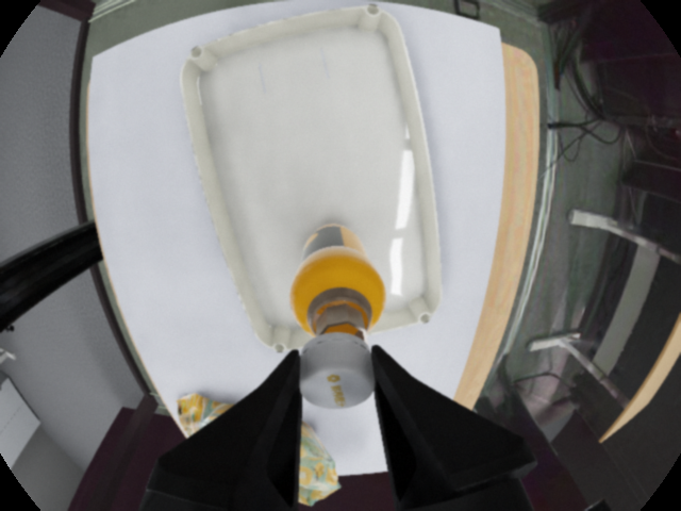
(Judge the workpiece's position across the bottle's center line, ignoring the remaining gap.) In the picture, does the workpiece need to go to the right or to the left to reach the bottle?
It needs to go to the right.
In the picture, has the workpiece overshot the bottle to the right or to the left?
It has overshot to the left.
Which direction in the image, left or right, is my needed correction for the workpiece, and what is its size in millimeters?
Right, 3.7 mm
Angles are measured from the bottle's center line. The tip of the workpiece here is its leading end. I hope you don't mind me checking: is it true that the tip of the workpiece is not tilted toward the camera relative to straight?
No
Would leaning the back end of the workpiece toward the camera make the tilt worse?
No
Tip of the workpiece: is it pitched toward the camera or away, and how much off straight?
Toward, 7°
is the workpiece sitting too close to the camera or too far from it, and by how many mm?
too close to the camera, 1.9 mm
